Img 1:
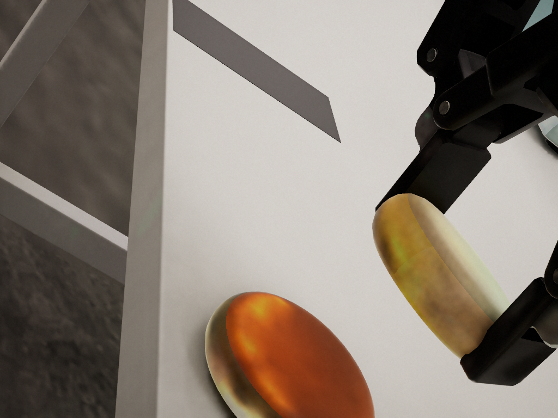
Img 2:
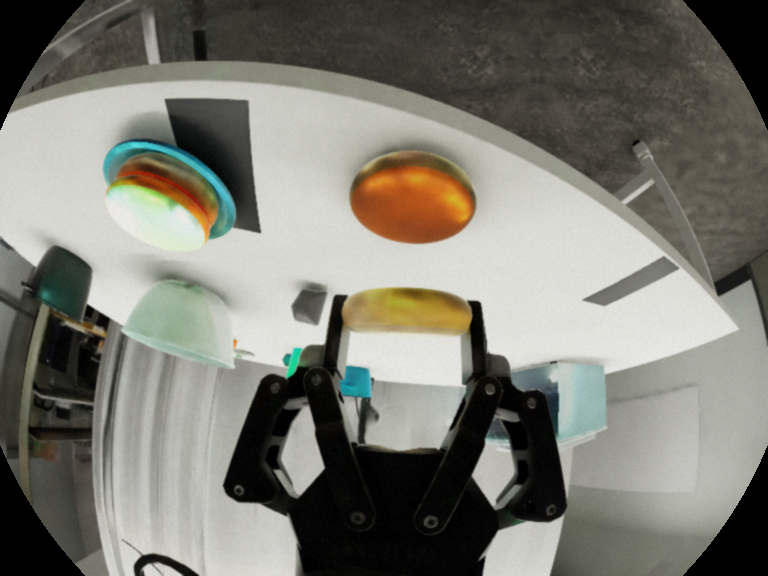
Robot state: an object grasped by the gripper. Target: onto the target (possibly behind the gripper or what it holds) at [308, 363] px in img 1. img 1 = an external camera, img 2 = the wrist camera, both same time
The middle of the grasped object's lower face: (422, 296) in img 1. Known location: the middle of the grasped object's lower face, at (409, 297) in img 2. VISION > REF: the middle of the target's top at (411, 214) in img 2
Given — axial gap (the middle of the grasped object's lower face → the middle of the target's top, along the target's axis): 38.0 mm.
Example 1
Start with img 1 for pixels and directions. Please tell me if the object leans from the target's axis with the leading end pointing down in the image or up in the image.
Up
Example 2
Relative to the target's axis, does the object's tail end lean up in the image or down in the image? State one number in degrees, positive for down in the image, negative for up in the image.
7
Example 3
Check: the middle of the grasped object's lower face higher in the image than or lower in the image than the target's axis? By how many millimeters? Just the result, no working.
Lower, 9.6 mm
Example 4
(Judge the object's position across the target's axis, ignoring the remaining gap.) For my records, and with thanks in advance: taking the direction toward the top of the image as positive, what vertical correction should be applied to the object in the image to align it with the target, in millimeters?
+9.6 mm
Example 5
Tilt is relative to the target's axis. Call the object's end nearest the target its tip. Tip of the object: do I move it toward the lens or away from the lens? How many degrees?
Away from the lens, 10°
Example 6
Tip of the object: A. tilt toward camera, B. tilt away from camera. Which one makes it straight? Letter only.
B
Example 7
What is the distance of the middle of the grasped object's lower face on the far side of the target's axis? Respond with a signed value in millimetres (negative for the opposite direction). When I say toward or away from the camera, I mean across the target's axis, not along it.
14.0
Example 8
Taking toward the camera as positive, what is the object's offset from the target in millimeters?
-14.0 mm
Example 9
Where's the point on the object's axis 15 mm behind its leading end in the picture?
(460, 268)
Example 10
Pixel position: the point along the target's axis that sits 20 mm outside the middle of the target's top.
(349, 323)
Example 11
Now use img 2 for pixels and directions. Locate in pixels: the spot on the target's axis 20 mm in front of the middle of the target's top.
(410, 247)
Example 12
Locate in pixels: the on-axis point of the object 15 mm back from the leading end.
(407, 327)
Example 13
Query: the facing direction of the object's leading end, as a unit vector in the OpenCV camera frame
[0.06, -0.98, 0.21]
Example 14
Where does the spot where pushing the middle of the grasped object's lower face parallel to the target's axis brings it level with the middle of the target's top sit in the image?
(411, 233)
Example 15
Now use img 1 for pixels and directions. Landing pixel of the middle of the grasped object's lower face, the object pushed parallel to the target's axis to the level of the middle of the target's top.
(343, 371)
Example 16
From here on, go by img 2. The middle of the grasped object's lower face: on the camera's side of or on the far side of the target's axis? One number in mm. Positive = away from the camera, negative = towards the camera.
17.0
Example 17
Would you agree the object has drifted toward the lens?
No
